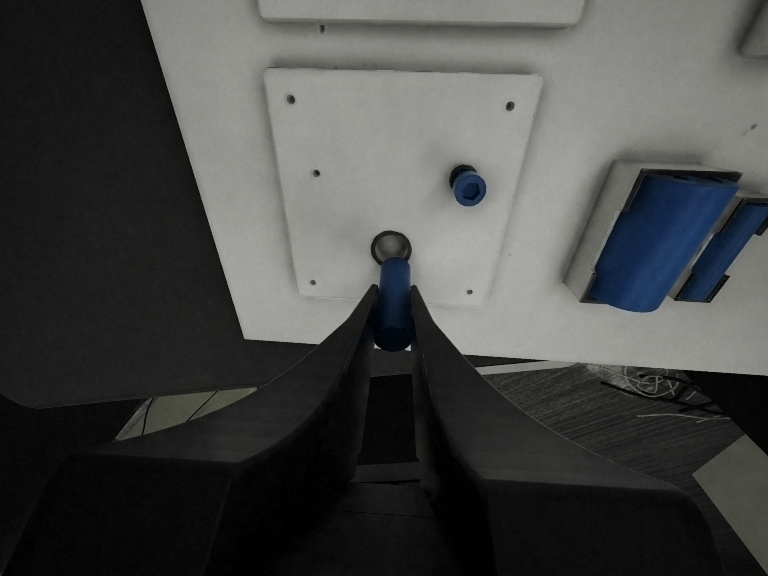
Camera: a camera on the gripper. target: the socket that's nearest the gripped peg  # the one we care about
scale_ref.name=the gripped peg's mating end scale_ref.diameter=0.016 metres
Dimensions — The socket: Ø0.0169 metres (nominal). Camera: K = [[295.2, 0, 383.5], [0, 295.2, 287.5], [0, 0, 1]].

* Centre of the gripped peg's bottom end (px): x=395, y=268
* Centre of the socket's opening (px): x=391, y=250
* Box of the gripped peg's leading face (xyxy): [380, 256, 410, 280]
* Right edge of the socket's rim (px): x=407, y=251
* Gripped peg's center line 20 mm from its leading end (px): x=394, y=292
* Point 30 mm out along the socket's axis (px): x=387, y=279
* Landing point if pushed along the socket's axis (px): x=395, y=265
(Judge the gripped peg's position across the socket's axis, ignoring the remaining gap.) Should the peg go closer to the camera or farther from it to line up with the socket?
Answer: Closer
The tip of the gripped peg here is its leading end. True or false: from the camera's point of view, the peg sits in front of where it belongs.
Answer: False
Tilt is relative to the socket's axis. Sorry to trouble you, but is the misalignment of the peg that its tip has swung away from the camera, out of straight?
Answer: No
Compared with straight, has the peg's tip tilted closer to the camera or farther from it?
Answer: Closer to the camera.
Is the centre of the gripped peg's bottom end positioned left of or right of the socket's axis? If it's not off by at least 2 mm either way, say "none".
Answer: Right
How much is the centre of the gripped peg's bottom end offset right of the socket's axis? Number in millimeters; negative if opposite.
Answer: +3.4
